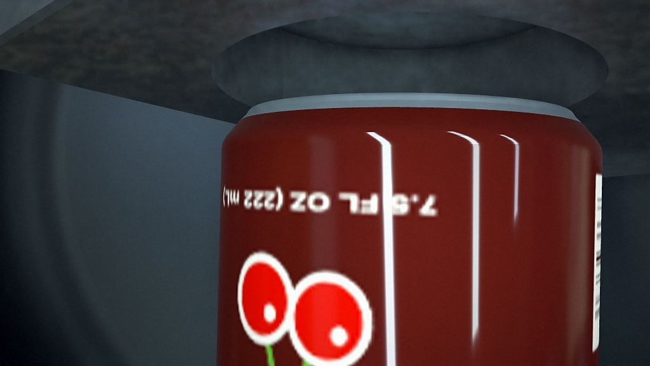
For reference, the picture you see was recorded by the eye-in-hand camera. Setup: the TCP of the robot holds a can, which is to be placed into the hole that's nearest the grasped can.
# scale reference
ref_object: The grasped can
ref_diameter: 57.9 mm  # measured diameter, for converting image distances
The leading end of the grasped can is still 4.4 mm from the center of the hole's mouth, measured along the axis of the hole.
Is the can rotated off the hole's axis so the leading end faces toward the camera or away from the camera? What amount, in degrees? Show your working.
If it were straight, the can would be seen about 76° from end-on
It's seen about 84° from end-on
Its tail end leans 84 - 76 = 8° away from the camera, so its leading end points toward the camera
So: Toward, 8°
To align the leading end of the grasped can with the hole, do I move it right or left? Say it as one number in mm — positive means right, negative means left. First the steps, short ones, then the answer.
Leading end at [406, 114], hole at [403, 87]
Gap along the axis ≈ 4.4 mm
Pushed straight in, it lands at [407, 87]
Its miss has a component of 3.7 px right
Scale that way ≈ 6.3 px/mm
Offset = 3.7 / 6.3 = 0.6 mm
So: -0.6
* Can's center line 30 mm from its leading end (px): [402, 303]
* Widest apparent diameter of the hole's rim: 394 px
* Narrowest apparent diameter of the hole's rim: 118 px
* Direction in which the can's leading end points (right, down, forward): [0.02, -1.00, 0.01]
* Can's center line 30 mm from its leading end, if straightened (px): [402, 306]
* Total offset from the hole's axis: 0.7 mm
